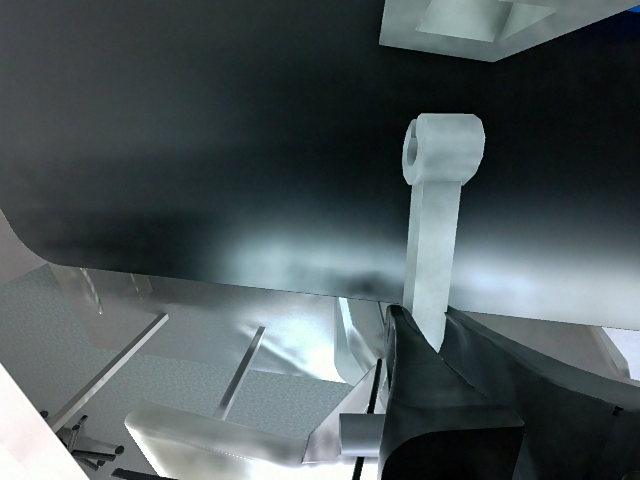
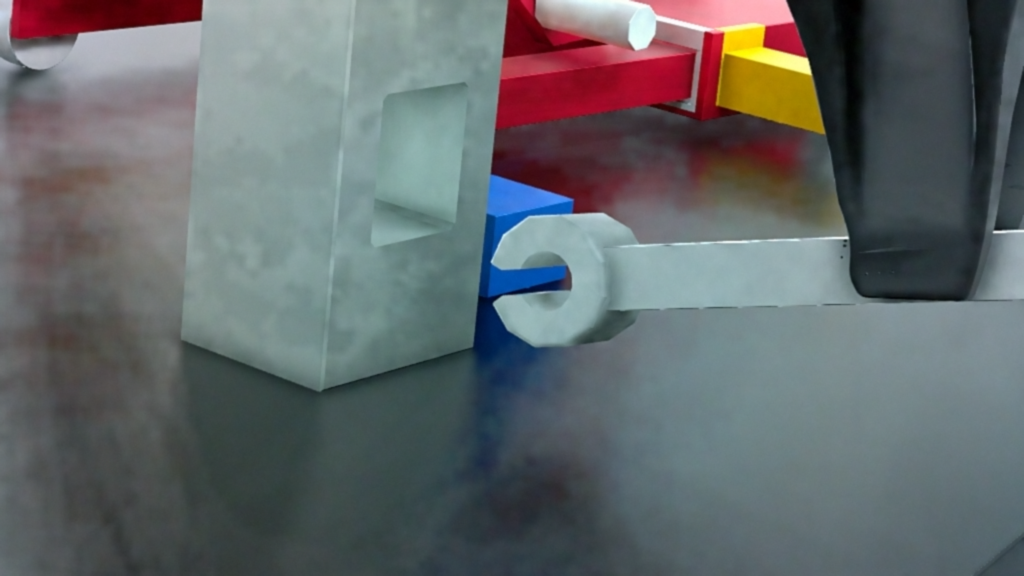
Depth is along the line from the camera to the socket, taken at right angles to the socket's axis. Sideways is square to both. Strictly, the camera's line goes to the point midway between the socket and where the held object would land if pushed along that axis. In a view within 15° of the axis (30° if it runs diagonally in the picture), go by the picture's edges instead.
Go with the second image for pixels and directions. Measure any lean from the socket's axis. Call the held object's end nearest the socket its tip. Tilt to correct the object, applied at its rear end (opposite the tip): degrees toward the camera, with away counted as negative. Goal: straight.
5°

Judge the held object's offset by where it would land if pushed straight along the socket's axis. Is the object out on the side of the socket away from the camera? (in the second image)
Yes

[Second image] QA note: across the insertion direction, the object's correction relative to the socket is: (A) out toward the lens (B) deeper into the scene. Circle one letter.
A

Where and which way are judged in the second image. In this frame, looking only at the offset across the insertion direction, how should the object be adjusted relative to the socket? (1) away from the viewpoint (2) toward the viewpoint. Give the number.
2

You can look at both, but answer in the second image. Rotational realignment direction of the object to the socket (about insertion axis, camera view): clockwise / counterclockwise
counterclockwise

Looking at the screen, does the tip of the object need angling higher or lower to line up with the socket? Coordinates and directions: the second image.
Higher

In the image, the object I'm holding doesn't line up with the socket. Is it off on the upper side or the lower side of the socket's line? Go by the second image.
lower

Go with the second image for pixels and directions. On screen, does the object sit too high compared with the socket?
No
